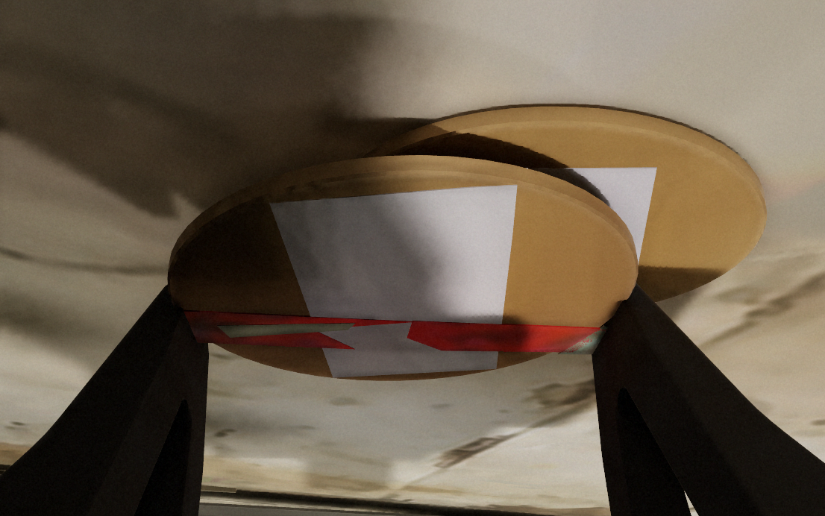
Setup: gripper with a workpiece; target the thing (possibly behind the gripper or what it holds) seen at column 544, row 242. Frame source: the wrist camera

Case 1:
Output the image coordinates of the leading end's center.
[408, 286]
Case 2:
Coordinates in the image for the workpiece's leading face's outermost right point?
[633, 273]
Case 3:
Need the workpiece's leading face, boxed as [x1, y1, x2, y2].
[170, 155, 636, 369]
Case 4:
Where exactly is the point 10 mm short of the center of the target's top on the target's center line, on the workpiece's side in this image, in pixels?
[544, 313]
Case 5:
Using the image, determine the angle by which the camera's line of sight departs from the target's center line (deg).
64 deg
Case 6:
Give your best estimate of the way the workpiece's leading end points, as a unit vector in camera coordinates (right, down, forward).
[-0.07, -0.90, 0.43]
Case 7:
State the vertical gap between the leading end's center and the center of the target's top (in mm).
8.4 mm
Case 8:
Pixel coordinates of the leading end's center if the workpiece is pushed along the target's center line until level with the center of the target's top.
[411, 225]
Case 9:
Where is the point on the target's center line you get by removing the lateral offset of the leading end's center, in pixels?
[544, 302]
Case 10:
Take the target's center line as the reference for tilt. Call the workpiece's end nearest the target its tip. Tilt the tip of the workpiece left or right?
Right
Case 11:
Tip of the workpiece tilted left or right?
Left
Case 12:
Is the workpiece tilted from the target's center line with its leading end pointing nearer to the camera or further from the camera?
further
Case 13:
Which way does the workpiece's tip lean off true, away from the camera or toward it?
Away
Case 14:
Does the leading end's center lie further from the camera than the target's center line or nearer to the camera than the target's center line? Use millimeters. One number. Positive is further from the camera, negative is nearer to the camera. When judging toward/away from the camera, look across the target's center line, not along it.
-4.2
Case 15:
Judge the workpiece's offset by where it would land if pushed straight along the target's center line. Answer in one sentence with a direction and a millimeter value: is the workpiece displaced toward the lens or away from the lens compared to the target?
It is displaced 4.2 mm toward the lens.
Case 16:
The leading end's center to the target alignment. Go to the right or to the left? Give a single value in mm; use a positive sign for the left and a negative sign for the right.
-17.1
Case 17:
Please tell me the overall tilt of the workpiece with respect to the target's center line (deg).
6 deg
